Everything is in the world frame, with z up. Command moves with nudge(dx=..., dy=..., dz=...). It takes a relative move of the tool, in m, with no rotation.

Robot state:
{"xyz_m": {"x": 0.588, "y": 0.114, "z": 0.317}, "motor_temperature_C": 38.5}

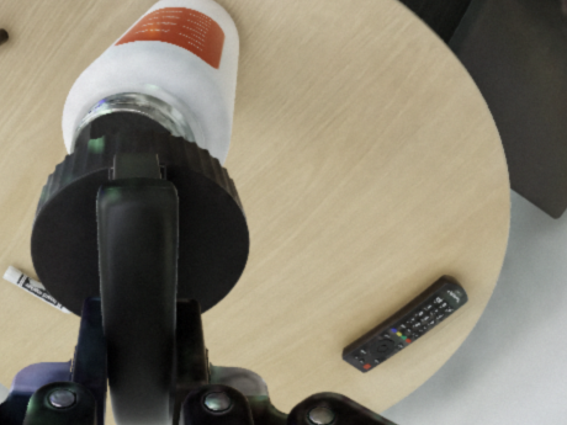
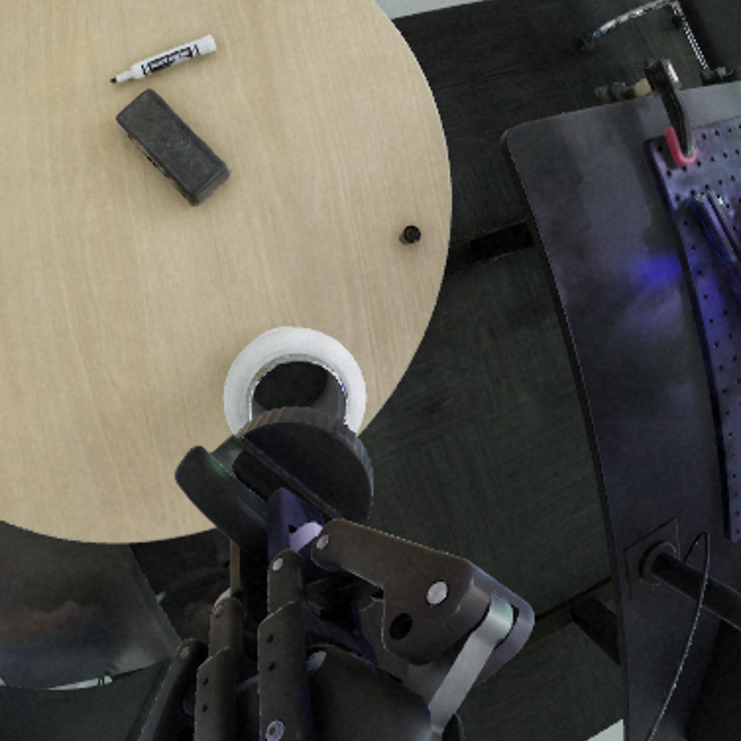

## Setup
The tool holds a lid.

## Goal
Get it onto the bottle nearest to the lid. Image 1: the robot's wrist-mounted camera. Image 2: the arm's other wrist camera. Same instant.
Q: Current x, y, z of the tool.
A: {"x": 0.588, "y": 0.114, "z": 0.317}

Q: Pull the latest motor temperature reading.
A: 38.5 C
